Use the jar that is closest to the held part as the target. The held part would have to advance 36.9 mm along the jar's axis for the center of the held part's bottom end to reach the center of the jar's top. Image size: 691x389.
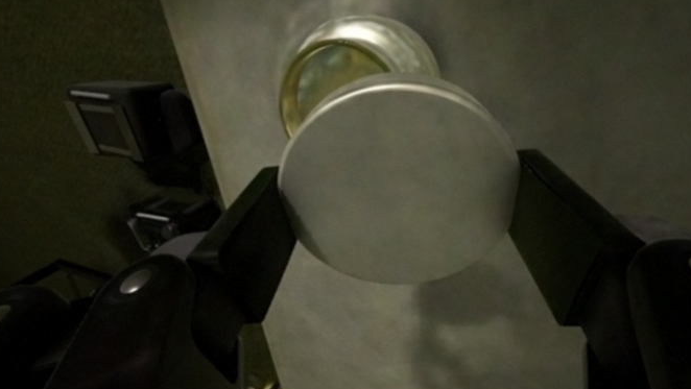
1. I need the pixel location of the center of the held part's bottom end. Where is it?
(394, 184)
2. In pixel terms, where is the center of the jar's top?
(337, 117)
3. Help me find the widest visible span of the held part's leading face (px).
214 px
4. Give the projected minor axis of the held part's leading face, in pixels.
185 px
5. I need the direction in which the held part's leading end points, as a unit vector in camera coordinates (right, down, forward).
[0.08, -0.56, 0.82]
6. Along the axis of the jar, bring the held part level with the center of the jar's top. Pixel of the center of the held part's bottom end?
(413, 146)
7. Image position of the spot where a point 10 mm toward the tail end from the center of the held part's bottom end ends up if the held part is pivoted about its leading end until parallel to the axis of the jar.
(386, 200)
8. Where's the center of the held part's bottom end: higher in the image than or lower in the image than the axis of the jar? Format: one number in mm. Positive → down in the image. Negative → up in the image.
9.5
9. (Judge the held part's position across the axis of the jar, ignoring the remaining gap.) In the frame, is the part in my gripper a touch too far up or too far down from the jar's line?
down
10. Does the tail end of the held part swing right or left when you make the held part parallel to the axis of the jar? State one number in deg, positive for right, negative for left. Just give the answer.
-13
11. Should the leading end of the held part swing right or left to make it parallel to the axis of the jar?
right
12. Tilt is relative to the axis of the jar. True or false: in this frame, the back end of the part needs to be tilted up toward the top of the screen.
True
